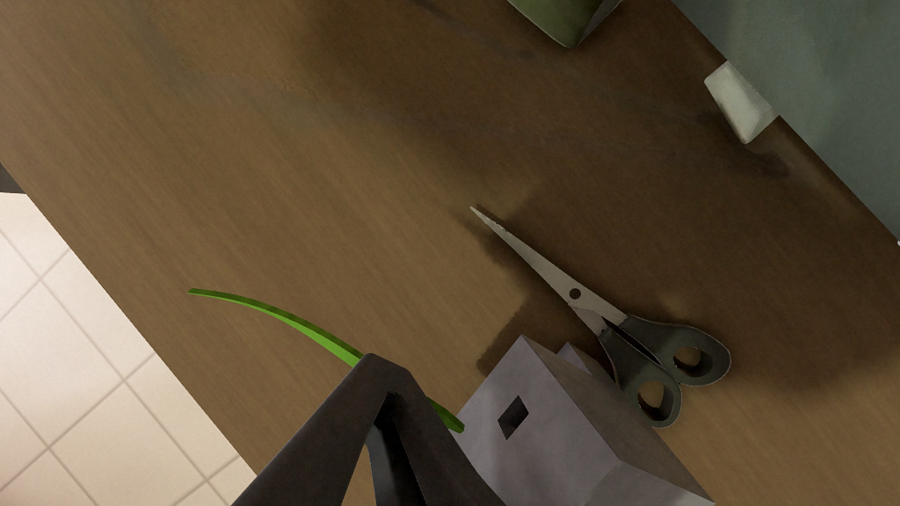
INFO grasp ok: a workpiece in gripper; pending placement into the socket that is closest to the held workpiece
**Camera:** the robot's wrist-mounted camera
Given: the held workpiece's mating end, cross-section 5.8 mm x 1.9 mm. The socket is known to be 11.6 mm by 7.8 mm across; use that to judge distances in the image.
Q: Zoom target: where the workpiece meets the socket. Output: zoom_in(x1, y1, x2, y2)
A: zoom_in(370, 316, 560, 506)
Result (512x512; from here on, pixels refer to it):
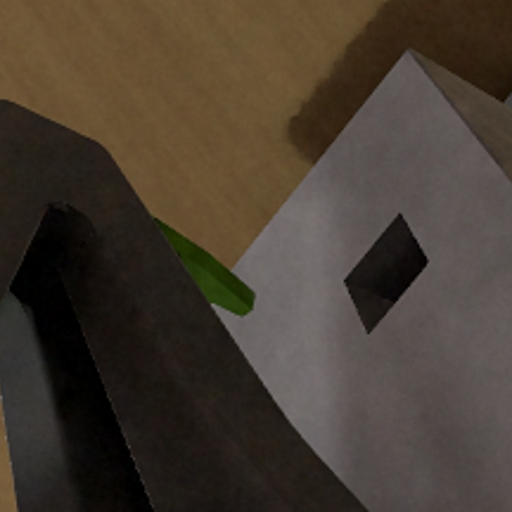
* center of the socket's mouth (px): (384, 271)
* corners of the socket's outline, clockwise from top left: (400, 211), (429, 262), (368, 335), (343, 280)
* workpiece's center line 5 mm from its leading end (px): (211, 281)
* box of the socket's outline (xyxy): [343, 211, 429, 335]
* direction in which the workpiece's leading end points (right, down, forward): [0.82, 0.57, 0.09]
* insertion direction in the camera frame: [0.78, 0.51, 0.36]
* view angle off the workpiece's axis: 67°
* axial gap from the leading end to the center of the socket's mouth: 17.2 mm
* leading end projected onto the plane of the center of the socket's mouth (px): (363, 349)

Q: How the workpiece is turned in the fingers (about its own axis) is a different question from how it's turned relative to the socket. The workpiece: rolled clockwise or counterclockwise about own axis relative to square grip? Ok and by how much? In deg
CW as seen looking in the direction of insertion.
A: clockwise, 21°

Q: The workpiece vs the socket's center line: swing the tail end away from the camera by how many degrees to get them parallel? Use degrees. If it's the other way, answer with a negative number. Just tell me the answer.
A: -14

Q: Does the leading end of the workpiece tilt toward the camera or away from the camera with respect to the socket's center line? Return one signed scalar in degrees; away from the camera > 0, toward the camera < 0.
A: -14

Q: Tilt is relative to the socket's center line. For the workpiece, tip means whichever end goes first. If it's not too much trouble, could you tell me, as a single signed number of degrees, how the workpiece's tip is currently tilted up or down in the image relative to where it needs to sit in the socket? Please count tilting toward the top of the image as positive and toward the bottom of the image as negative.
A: -9°

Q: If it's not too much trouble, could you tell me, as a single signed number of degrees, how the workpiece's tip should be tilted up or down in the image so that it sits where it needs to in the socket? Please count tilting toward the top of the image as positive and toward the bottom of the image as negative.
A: +9°

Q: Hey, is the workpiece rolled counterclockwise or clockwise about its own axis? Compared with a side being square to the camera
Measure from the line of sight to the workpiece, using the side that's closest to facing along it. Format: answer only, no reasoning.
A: counterclockwise

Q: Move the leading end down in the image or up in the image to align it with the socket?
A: up

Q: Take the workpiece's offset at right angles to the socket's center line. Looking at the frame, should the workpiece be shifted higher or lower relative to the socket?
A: Higher

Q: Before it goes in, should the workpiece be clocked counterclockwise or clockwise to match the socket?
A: counterclockwise

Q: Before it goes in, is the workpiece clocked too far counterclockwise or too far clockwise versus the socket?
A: clockwise
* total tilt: 16°
